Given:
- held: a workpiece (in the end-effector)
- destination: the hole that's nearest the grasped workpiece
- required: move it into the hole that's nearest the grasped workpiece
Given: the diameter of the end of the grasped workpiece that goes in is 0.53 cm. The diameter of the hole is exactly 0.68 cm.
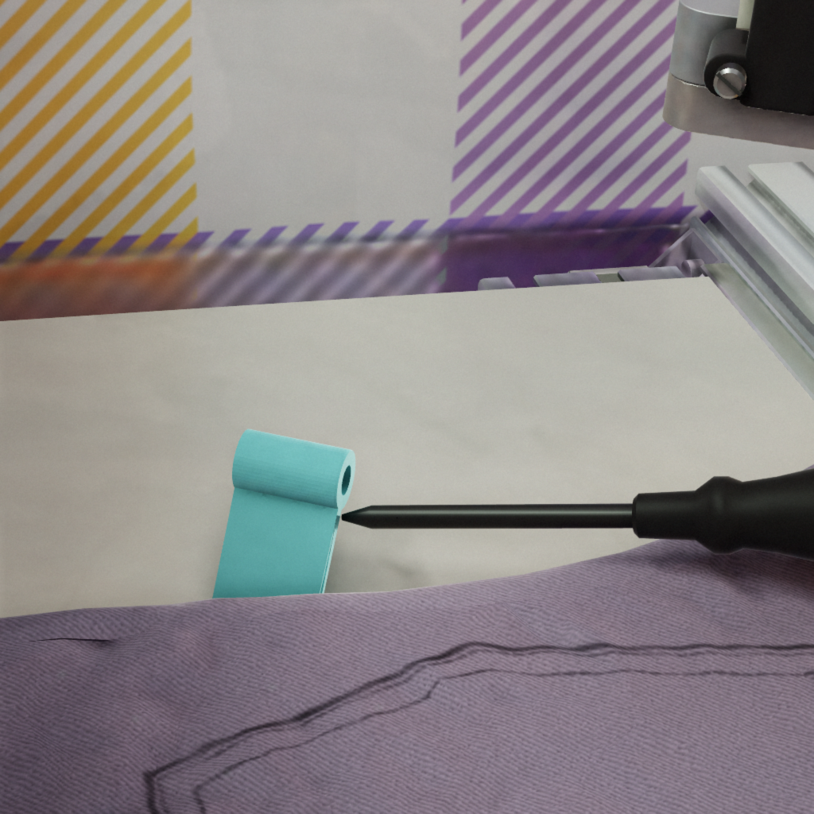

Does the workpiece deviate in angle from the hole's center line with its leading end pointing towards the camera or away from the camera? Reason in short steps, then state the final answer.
If it were straight, the workpiece would be seen about 76° from end-on
It's seen about 72° from end-on
Its back end leans 76 - 72 = 4° towards the camera, so its leading end points away from the camera
=> Away

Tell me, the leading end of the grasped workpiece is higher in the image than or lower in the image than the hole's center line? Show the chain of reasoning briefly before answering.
Leading end at (342, 517), hole at (346, 480)
Gap along the axis ≈ 0.3 mm
Pushed straight in, it lands at (340, 517)
Its miss has a component of 37.0 px down in the image
Scale that way ≈ 4.49 px/mm
Offset = 37.0 / 4.49 = 8.2 mm
=> Lower

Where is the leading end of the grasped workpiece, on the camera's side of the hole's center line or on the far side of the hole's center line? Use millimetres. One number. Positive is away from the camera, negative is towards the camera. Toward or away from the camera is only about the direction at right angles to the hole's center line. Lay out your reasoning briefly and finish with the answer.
Leading end at (342, 517), hole at (346, 480)
Gap along the axis ≈ 0.3 mm
Pushed straight in, it lands at (340, 517)
Its miss has a component of 2.4 px away from the camera
Scale that way ≈ 1.06 px/mm
Offset = 2.4 / 1.06 = 2.3 mm
=> 2.3

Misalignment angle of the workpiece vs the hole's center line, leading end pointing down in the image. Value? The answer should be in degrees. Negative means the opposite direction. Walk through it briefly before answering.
Leading end at (342, 517)
50 mm back along its center line: (562, 516)
If it were straight, that would be at (560, 563)
The difference has a component of 46.8 px up in the image
At about 4.62 px/mm, that's 46.8 / 4.62 = 10.1 mm
Its back end leans asin(10.1 / 50) = 12° that way, so its leading end points down in the image
=> 12

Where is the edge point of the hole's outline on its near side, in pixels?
(342, 479)

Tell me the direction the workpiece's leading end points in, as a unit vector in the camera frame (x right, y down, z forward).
[-0.96, 0.02, 0.27]

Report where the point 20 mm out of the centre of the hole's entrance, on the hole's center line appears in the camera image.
(432, 498)

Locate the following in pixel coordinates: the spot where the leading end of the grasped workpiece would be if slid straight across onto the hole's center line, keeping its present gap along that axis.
(347, 480)
